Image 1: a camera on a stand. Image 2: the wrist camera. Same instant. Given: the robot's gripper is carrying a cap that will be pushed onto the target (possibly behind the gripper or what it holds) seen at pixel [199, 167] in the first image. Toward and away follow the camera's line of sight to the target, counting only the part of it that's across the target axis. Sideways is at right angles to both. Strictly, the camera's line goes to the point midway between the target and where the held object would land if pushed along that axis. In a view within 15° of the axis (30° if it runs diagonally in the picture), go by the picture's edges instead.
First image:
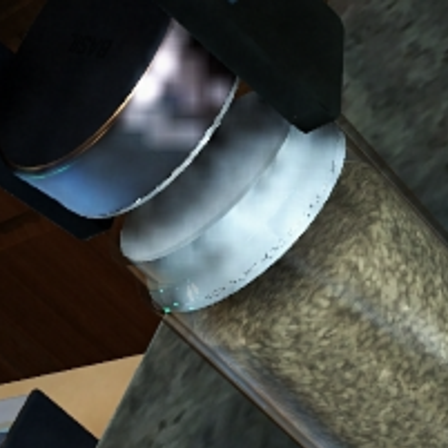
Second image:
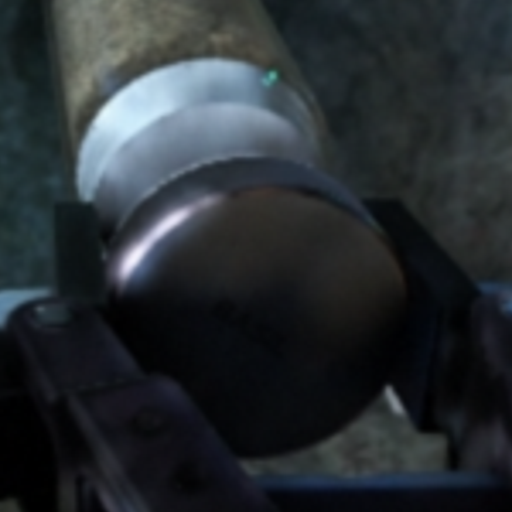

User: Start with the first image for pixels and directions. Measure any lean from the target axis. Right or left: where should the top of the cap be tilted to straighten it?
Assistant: right
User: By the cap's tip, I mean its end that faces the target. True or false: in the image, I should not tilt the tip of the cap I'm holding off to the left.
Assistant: False
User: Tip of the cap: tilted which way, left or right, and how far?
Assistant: 10° to the right
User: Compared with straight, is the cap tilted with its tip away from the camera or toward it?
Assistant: It's tilted with its tip away from the camera.
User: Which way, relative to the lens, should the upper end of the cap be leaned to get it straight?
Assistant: Away from the lens
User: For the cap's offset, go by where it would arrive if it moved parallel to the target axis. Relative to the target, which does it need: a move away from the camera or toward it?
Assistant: toward
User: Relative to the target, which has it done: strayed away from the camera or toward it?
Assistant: away
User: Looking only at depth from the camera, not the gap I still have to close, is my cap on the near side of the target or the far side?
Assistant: It's on the far side.
